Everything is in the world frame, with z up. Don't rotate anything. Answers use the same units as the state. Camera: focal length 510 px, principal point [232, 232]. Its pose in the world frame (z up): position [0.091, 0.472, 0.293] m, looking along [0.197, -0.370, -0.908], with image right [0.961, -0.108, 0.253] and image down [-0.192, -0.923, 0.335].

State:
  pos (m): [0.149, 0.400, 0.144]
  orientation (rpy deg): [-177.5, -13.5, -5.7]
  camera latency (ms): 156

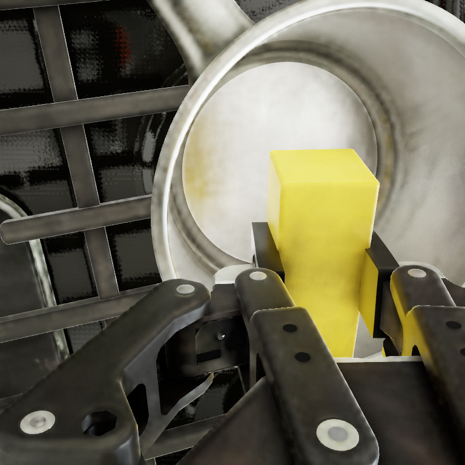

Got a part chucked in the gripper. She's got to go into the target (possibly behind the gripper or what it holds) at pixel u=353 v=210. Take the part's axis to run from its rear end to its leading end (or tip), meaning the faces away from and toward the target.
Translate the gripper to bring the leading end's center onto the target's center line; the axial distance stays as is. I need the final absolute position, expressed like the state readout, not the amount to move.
[0.176, 0.407, 0.144]
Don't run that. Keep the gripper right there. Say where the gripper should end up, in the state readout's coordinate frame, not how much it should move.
[0.149, 0.400, 0.144]
